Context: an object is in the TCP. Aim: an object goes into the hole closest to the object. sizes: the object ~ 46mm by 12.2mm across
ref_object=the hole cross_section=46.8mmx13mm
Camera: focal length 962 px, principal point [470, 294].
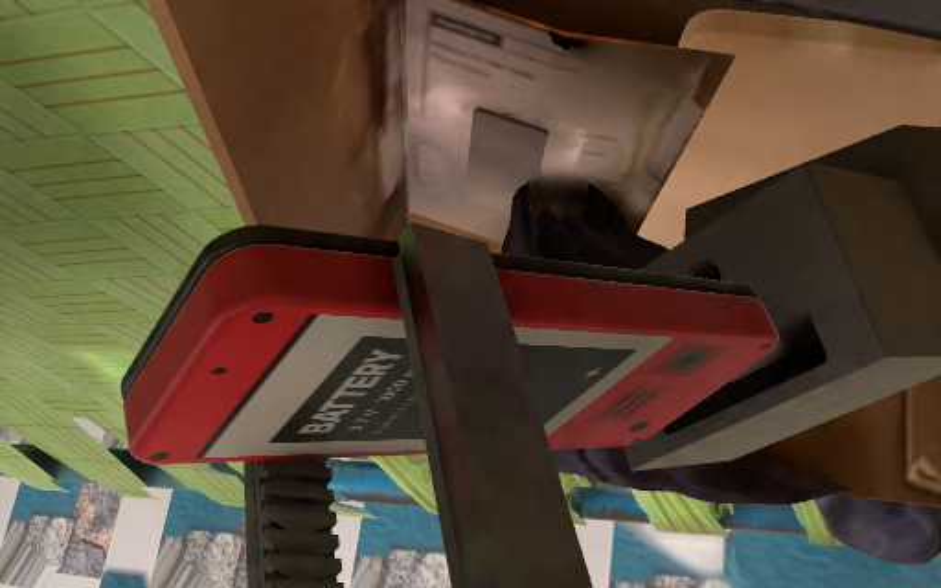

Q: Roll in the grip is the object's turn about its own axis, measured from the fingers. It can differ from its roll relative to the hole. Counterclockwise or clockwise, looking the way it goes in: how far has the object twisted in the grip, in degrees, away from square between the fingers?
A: clockwise, 3 degrees
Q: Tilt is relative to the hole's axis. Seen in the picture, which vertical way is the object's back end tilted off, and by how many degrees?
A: Up, 2°
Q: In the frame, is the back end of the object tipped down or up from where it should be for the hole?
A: up
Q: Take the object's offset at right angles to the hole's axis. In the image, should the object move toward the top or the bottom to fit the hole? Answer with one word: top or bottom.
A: bottom
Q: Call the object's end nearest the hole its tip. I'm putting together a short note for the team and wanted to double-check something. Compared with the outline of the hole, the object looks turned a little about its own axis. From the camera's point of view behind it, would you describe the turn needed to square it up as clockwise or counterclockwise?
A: Clockwise
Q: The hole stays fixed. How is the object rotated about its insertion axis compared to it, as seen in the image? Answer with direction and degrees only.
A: counterclockwise 8 degrees
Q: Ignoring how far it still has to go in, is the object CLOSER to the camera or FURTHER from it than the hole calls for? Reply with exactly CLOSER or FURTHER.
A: CLOSER
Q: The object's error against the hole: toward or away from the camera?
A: Toward
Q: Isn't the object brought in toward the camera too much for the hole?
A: Yes
